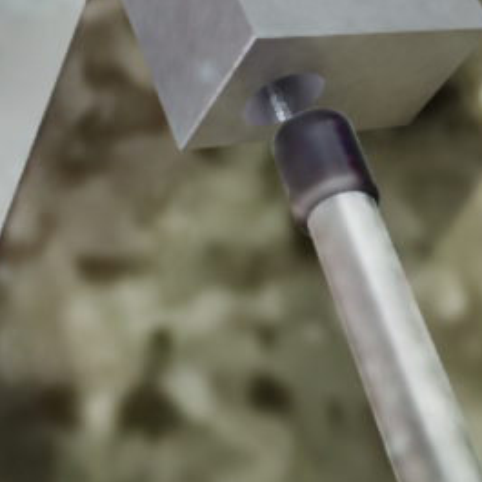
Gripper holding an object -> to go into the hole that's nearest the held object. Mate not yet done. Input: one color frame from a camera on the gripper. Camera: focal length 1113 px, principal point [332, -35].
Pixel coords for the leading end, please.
[310, 133]
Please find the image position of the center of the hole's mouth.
[283, 99]
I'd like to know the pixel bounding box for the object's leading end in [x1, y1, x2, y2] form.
[269, 103, 349, 161]
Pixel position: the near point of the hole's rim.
[274, 80]
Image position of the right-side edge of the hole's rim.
[323, 80]
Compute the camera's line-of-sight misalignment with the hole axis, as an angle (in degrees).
63
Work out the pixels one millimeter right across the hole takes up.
6.0
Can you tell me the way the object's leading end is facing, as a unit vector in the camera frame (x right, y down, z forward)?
[-0.29, -0.63, 0.72]
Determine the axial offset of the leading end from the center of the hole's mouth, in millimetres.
5.9
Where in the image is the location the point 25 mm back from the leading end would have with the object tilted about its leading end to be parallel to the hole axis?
[371, 266]
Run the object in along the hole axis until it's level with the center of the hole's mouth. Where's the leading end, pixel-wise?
[297, 104]
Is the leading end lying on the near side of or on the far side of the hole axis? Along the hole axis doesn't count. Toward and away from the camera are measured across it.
far side
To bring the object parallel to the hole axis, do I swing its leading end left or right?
left
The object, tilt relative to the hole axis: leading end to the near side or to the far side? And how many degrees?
14 degrees to the far side
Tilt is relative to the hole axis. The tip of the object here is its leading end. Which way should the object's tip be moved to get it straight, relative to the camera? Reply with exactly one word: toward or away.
toward
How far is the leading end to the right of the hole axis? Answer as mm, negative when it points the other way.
+1.7
